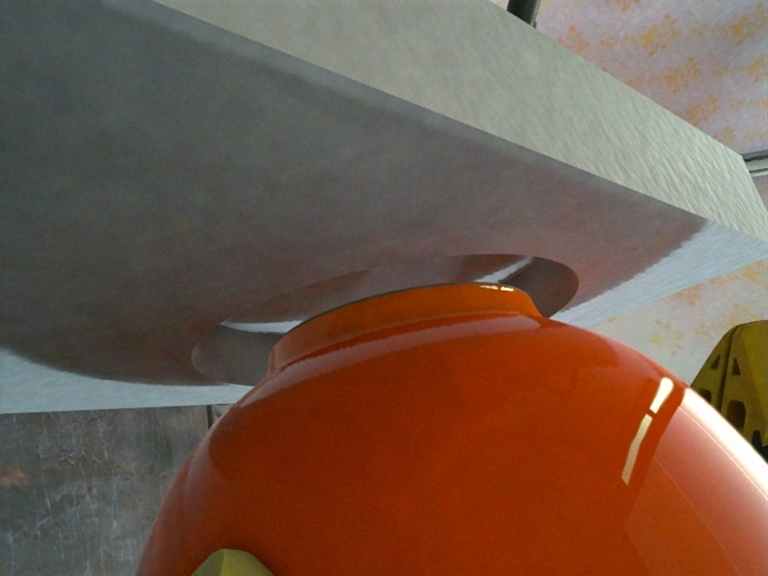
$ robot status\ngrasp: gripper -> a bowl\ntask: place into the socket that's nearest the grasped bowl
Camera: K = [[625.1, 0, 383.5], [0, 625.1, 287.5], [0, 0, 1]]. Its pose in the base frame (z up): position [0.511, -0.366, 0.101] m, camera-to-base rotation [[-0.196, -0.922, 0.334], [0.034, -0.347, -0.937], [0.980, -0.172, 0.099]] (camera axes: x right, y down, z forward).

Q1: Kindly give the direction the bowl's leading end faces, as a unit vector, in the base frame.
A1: [1.00, -0.01, 0.00]
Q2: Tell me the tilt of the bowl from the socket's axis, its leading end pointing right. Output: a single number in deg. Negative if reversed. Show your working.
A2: Leading end at [401, 332]
30 mm back along its center line: [433, 482]
If it were straight, that would be at [433, 482]
The difference has a component of 0.2 px right
At about 5.29 px/mm, that's 0.2 / 5.29 = 0.0 mm
Its rear end leans asin(0.0 / 30) = 0° that way
=> 0
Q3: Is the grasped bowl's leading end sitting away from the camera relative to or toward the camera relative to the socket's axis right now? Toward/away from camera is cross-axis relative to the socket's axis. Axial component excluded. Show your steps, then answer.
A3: Leading end at [401, 332], socket at [389, 335]
Gap along the axis ≈ 3.0 mm
Pushed straight in, it lands at [398, 318]
Its miss has a component of 14.6 px toward the camera
Scale that way ≈ 1.26 px/mm
Offset = 14.6 / 1.26 = 11.6 mm
=> Toward
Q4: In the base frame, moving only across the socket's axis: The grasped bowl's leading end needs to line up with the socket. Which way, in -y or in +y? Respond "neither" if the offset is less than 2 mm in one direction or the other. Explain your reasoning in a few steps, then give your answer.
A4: Move right ≈ -2.6 mm, along [0.00, 0.11, 0.99]
Move away from the camera ≈ 11.5 mm, along [0.00, -0.99, 0.11]
y: -2.6 × 0.11 + 11.5 × -0.99 = -11.7 mm
=> -y
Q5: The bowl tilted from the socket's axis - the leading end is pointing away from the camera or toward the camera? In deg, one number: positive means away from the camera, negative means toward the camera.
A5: 1
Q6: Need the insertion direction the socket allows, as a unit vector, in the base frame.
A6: [1.00, 0.00, 0.00]
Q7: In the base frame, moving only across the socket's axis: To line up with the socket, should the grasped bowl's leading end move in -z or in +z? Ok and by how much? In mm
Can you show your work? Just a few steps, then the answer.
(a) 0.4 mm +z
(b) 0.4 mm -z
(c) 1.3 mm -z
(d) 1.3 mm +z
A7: Move right ≈ -2.6 mm, along [0.00, 0.11, 0.99]
Move away from the camera ≈ 11.5 mm, along [0.00, -0.99, 0.11]
z: -2.6 × 0.99 + 11.5 × 0.11 = -1.3 mm
=> c
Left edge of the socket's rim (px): [203, 374]
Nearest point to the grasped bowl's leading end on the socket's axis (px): [391, 348]
